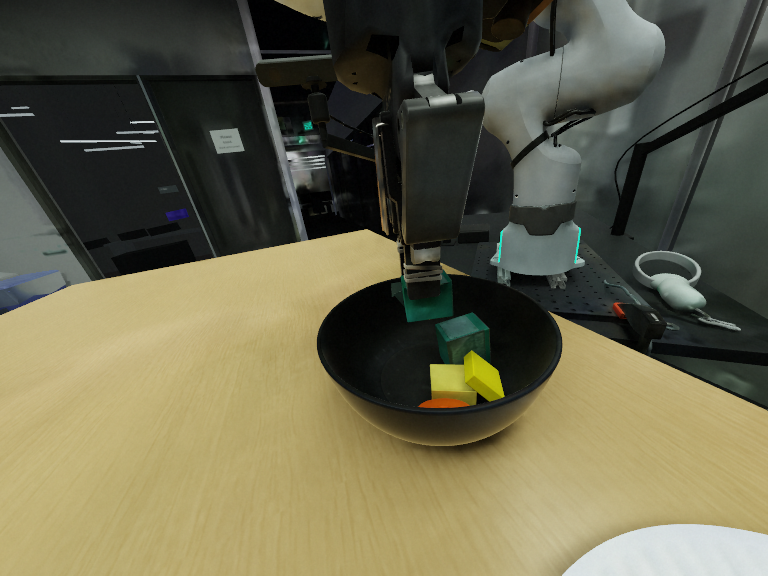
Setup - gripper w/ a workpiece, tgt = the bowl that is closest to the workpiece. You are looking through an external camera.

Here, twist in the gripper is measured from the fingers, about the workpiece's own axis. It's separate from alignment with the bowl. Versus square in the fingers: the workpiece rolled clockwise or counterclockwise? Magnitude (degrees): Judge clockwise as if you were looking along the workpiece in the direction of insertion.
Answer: Clockwise, 3°
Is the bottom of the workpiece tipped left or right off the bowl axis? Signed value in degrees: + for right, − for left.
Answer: 2
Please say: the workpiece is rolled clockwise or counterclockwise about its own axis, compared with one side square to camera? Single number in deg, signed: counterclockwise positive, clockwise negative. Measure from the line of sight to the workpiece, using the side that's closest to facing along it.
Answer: 7
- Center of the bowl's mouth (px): (427,314)
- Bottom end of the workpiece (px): (426,311)
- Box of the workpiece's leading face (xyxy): [403, 301, 453, 323]
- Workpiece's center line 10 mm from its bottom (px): (425,300)
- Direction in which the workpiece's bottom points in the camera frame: [0.15, 0.91, 0.38]
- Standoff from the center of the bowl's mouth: 3.0 mm
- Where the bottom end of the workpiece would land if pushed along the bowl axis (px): (426,314)
